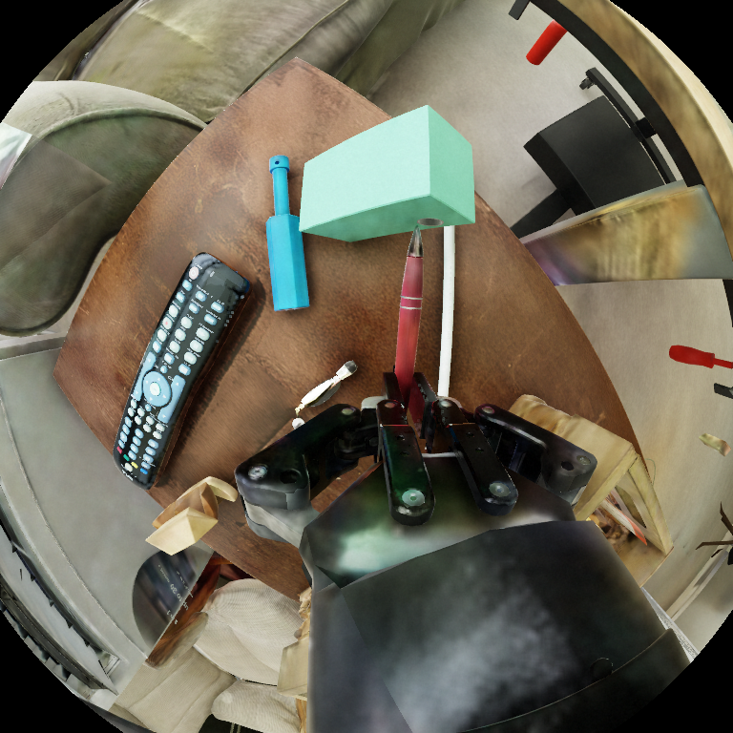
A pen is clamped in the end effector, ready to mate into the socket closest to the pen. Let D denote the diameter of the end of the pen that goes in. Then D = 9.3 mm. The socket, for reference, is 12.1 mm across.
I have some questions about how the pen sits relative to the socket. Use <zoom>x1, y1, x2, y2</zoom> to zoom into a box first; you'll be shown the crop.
<zoom>360, 190, 460, 290</zoom>
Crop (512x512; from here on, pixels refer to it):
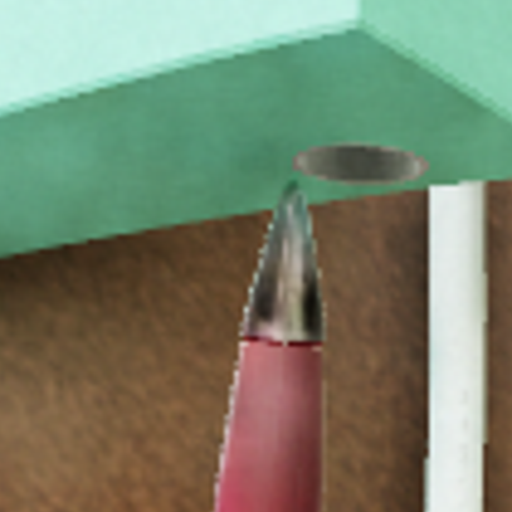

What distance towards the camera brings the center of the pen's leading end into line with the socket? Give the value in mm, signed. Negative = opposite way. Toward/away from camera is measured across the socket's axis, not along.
-4.3

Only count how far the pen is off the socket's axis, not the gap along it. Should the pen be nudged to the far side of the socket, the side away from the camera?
Yes

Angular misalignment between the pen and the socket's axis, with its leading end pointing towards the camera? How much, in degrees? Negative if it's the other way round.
+12

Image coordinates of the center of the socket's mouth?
[359, 164]

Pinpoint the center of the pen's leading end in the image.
[294, 174]

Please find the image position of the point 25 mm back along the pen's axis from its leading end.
[275, 424]

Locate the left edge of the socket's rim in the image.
[298, 162]

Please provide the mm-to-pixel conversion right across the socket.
10.1

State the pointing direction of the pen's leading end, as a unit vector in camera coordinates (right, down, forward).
[0.05, -0.92, -0.38]

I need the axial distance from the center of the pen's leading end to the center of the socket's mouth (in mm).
2.7 mm

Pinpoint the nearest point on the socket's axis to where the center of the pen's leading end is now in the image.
[359, 189]

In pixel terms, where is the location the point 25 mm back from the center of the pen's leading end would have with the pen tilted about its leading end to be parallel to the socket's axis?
[288, 424]

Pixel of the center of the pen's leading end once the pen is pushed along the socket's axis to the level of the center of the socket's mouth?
[294, 149]

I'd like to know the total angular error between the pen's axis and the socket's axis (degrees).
12°
